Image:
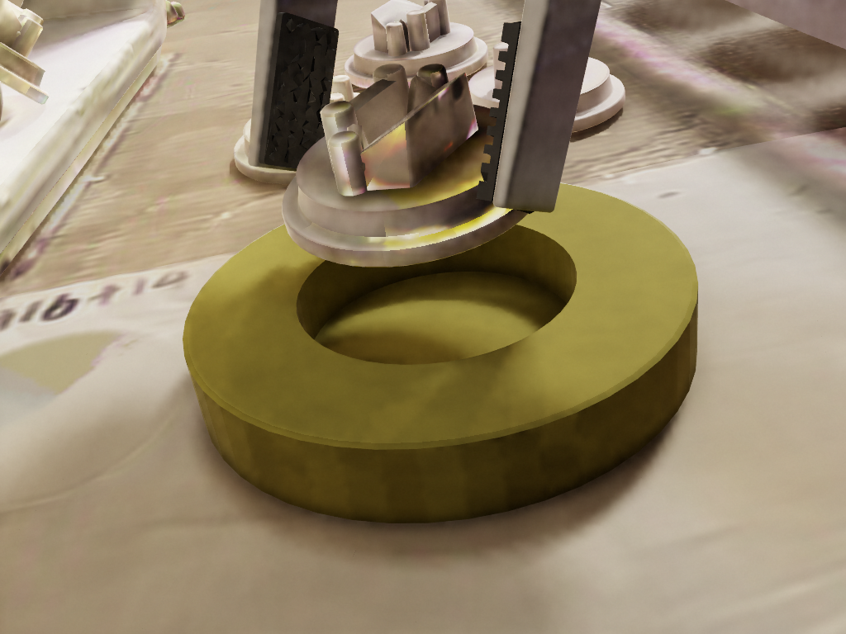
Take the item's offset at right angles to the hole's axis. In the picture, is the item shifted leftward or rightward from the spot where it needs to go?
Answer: It's shifted leftward.
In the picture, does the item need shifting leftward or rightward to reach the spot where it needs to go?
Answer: It needs shifting rightward.
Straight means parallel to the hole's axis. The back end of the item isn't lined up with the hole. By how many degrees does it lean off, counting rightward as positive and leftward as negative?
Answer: -3°
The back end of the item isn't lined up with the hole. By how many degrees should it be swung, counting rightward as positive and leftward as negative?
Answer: +3°
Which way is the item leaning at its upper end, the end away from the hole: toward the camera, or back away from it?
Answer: Toward the camera
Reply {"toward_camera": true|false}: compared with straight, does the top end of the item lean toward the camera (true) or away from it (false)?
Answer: {"toward_camera": true}
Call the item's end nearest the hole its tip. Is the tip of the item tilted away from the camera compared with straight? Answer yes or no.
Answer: yes
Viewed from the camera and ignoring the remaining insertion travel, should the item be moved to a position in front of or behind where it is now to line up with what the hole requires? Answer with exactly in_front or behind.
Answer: in_front
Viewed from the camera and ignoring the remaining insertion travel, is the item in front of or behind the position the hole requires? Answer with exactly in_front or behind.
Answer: behind
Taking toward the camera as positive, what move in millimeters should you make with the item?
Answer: 12.5 mm
